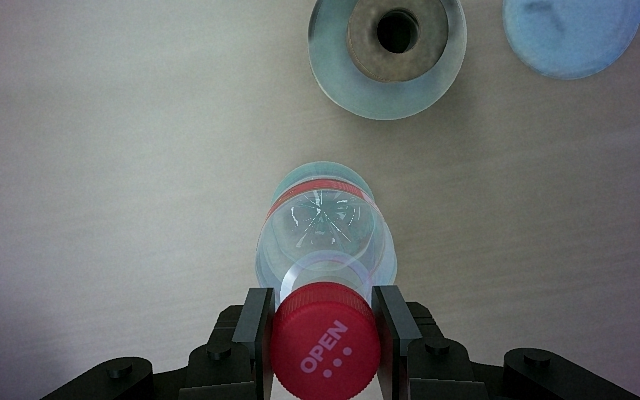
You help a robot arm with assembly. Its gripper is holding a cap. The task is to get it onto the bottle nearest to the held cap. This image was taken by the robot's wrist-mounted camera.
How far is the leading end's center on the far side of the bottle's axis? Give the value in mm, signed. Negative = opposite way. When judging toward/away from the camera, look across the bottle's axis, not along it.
-2.4
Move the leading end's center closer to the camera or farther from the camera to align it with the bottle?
farther
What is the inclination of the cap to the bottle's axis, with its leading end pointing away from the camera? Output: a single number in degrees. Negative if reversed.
1
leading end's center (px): [324, 331]
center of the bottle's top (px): [327, 296]
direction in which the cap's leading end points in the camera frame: [-0.02, -0.18, 0.98]
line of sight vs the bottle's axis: 21 degrees
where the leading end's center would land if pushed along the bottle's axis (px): [322, 290]
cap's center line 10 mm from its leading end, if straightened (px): [324, 347]
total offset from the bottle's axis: 2.9 mm
